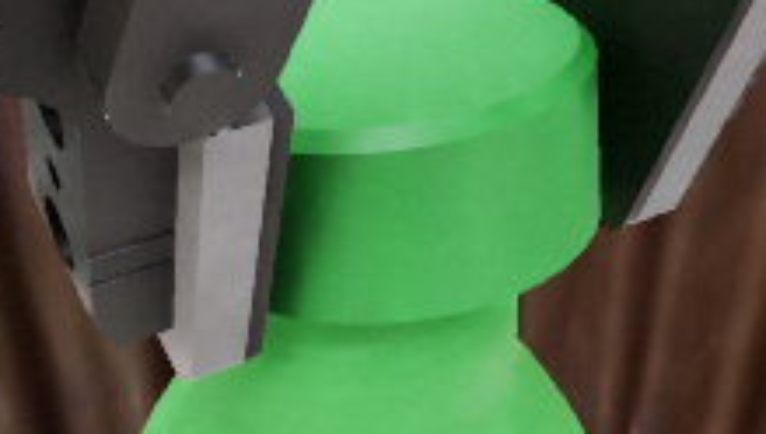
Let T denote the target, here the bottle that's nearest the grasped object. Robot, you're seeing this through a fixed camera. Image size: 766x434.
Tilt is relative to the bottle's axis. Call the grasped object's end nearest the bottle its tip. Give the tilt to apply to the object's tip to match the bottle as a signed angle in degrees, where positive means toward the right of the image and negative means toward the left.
-4°
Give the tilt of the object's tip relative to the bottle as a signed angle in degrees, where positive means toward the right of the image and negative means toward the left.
+4°
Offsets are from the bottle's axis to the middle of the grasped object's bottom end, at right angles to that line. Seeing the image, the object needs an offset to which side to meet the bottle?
The left
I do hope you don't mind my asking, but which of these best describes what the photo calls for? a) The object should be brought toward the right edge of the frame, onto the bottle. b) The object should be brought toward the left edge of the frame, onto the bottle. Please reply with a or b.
b
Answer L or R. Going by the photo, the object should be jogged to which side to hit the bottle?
L
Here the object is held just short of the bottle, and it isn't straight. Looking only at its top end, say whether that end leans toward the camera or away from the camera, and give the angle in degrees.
Away from the camera, 8°
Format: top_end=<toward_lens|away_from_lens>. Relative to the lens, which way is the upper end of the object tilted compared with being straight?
top_end=away_from_lens
